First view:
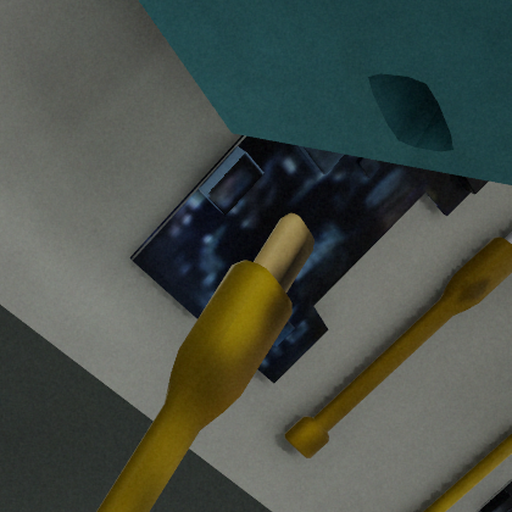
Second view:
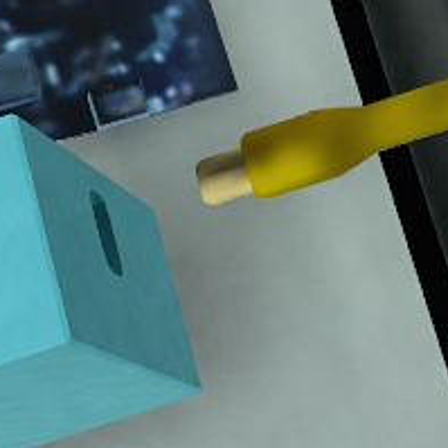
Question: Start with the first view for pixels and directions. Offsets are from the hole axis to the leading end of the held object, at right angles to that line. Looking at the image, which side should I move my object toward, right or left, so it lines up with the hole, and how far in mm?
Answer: Right, 3.5 mm
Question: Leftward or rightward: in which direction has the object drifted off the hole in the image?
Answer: Leftward
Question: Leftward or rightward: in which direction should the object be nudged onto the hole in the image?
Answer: Rightward
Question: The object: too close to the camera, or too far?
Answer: Too far
